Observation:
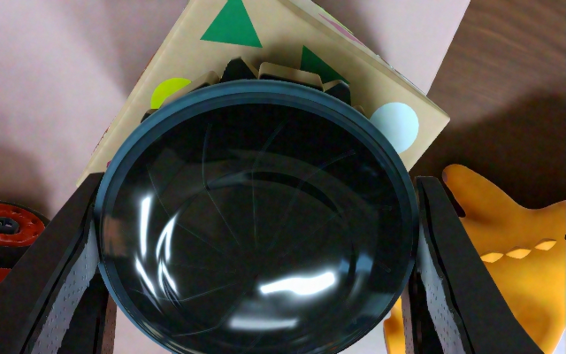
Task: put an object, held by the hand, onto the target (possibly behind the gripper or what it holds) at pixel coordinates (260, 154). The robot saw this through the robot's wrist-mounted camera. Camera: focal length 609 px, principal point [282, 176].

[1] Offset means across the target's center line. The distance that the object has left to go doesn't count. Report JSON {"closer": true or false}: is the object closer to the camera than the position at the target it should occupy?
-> {"closer": false}

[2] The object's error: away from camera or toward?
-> Away from the camera.
